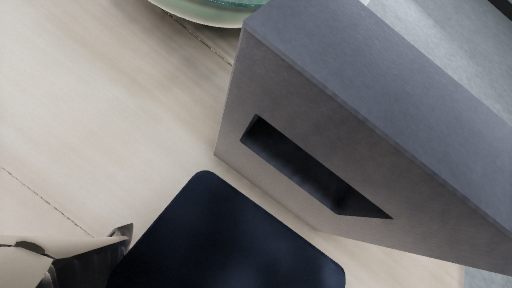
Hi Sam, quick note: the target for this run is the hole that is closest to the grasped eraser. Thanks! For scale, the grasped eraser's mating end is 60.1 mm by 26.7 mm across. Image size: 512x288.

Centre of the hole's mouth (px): (304, 174)
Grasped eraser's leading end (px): (267, 211)
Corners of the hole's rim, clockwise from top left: (255, 112), (395, 219), (337, 215), (238, 141)
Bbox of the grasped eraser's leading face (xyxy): [205, 166, 349, 270]
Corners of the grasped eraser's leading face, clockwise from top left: (205, 166), (349, 270), (304, 239), (206, 168)
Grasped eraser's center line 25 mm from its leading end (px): (226, 279)
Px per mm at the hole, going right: 2.5
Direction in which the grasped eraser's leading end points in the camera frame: [0.56, -0.78, 0.29]
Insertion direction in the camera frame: [0.53, -0.73, 0.43]
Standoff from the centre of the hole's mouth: 21.4 mm
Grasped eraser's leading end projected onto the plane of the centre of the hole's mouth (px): (292, 166)
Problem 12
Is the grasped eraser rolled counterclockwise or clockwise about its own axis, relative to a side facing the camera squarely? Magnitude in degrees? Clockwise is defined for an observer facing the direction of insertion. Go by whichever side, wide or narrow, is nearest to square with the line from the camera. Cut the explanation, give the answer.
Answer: Clockwise, 23 degrees
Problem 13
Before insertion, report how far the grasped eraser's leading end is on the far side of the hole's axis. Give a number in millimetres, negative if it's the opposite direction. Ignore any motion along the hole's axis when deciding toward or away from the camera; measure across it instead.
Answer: -0.8
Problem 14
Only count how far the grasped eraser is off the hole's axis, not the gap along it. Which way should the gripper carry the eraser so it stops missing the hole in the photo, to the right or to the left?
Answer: It should carry it to the right.
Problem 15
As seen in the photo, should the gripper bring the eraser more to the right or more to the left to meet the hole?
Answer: It should bring it more to the right.
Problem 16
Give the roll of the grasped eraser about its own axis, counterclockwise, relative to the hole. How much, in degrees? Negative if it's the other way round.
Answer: -4
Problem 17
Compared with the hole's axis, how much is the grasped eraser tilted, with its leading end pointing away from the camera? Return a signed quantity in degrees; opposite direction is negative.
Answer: -8
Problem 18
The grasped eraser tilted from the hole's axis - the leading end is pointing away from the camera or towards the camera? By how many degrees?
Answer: Towards, 8 degrees
